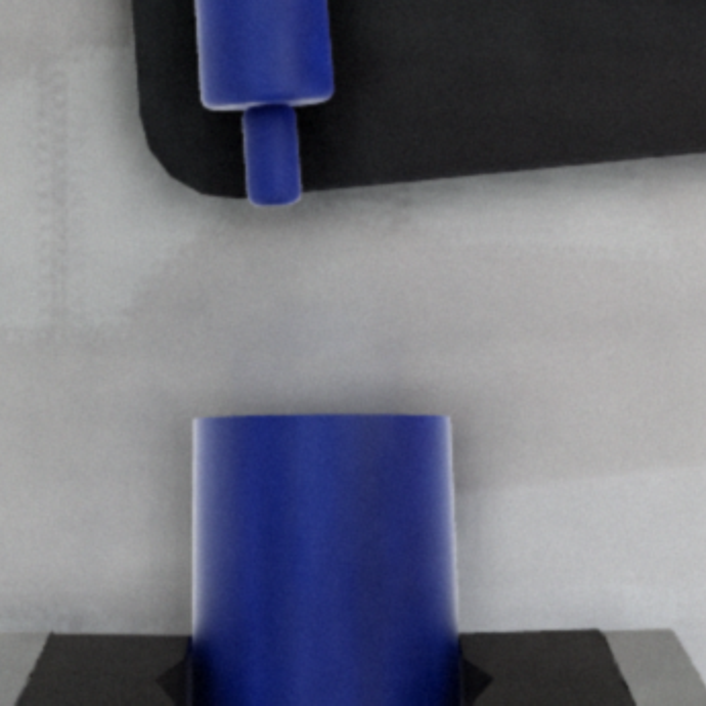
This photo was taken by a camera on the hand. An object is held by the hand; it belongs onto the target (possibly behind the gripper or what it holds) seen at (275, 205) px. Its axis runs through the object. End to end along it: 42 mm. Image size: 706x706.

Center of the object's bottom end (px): (321, 418)
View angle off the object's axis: 88°
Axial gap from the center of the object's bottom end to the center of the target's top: 1.5 cm
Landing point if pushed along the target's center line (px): (302, 204)
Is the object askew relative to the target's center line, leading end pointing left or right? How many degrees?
Right, 5°
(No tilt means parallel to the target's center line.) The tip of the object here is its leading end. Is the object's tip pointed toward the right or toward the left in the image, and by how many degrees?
Toward the right, 5°
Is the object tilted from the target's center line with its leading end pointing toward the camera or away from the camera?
Away
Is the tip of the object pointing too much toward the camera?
No
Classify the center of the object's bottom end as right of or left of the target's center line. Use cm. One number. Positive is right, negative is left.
0.2
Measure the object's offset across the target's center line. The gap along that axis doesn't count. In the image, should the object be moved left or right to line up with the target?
Left
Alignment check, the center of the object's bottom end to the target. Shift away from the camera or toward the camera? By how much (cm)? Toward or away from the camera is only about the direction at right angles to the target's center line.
Can't tell exactly from this view: somewhere between 0.3 cm toward and 1.3 cm away. I'd look again from closer, or from another side.
